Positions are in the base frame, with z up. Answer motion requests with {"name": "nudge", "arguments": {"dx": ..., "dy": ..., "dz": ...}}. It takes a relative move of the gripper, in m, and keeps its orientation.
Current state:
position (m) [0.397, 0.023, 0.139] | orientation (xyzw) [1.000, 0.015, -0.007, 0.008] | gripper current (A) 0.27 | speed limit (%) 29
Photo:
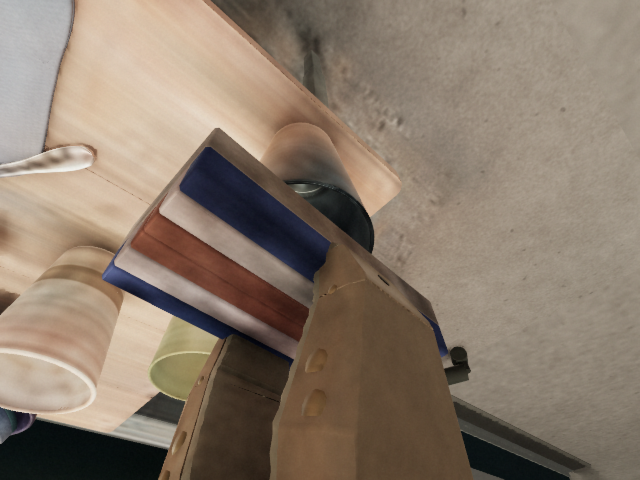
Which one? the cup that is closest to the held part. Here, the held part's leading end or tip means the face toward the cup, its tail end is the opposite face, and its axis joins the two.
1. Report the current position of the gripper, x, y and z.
[0.397, 0.023, 0.139]
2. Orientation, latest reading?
[1.000, 0.015, -0.007, 0.008]
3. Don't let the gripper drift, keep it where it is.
{"name": "nudge", "arguments": {"dx": 0.000, "dy": 0.000, "dz": 0.000}}
